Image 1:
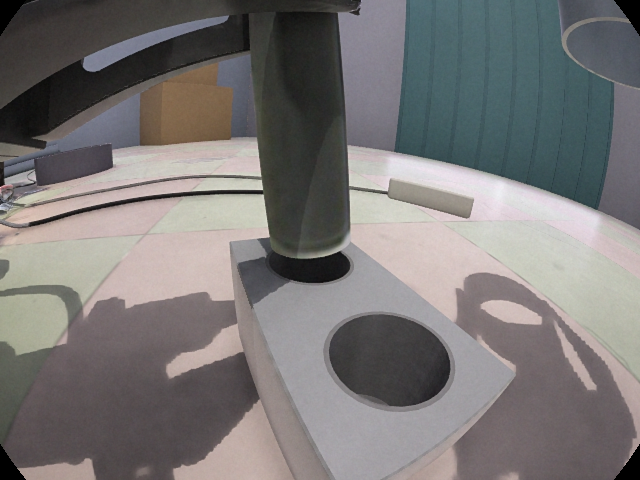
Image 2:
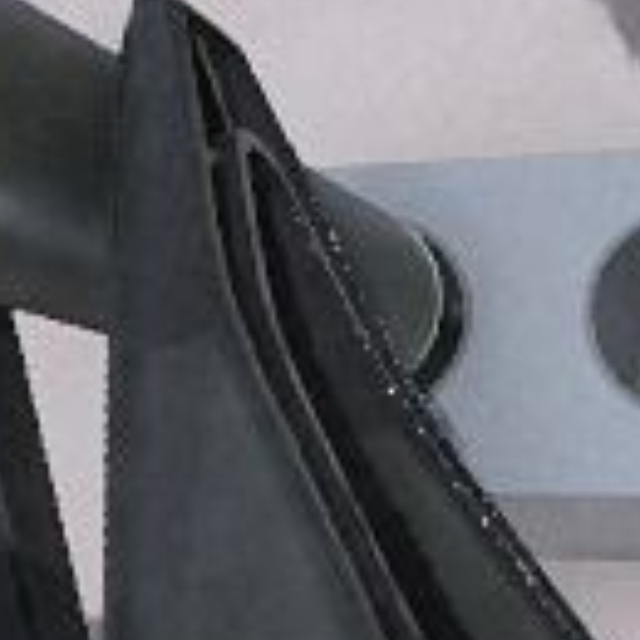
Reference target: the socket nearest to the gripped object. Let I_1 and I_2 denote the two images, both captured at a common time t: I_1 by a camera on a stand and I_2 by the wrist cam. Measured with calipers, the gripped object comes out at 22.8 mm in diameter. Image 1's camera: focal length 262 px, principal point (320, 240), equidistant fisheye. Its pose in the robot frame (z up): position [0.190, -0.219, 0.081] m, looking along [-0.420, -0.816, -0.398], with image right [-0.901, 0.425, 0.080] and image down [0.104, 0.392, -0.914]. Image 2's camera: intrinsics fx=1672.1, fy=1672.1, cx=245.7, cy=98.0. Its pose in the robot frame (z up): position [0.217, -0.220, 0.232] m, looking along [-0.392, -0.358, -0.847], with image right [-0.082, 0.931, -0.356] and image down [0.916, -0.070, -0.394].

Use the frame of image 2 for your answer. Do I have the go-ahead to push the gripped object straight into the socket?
Not yet. Tilt the gripped object's tail end 4° right and 7° up in the image, pivoting on its leading end. Then slide it straight in.
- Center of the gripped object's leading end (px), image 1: (310, 240)
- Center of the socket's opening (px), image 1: (309, 260)
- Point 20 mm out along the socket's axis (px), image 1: (314, 194)
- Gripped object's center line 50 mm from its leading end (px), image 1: (296, 59)
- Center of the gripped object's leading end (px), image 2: (349, 303)
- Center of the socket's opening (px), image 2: (366, 318)
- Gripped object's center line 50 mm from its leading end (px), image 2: (148, 216)
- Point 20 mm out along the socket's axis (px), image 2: (313, 267)
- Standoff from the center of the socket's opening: 0.7 cm
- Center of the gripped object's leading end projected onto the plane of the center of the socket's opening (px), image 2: (365, 318)
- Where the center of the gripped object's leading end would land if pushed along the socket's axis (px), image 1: (309, 260)

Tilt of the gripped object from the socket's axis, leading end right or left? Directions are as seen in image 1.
Right

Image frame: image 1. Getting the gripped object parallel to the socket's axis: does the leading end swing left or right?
Left
